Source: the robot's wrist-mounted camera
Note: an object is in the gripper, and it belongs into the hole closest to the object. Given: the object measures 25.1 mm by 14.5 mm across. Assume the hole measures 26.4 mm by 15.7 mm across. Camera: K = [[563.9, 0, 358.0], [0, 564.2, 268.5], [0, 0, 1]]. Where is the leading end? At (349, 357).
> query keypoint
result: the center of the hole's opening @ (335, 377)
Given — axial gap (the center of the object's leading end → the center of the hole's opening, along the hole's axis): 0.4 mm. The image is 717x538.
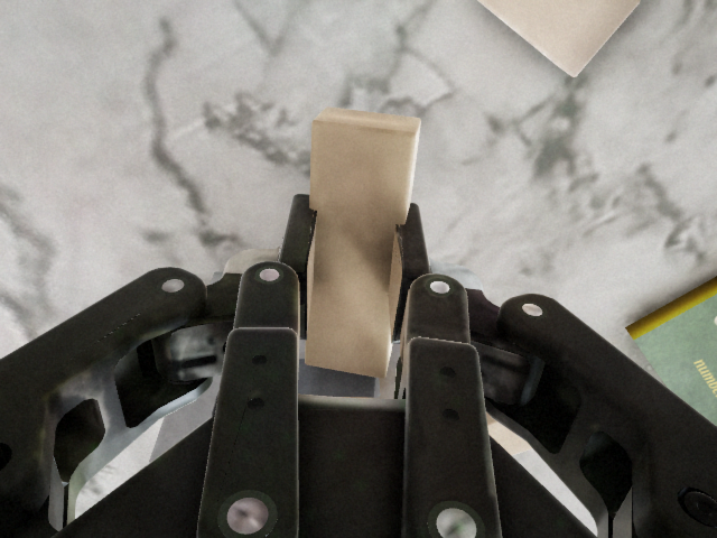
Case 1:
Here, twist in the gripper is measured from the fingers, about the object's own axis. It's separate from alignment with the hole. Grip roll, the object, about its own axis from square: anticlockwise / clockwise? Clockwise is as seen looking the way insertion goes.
clockwise

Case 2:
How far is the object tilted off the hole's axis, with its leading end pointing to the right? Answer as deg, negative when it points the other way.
-0.4

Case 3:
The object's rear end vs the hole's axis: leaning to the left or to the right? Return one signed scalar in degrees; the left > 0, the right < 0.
-0.4

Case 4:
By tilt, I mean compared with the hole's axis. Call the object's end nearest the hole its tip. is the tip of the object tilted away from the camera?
no

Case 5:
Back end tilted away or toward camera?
away

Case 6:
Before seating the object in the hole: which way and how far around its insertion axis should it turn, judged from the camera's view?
counterclockwise 12.5°

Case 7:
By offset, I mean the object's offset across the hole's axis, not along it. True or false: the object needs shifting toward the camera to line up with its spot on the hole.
True

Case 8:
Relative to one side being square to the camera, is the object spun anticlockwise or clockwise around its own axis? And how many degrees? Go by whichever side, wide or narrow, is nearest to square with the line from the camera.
clockwise, 8.6°
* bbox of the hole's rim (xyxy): [289, 358, 380, 397]
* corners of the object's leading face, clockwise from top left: (315, 337), (391, 350), (385, 380), (304, 365)
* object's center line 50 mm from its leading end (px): (360, 212)
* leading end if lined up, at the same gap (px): (335, 376)
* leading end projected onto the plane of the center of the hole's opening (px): (348, 359)
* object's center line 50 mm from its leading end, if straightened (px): (359, 215)
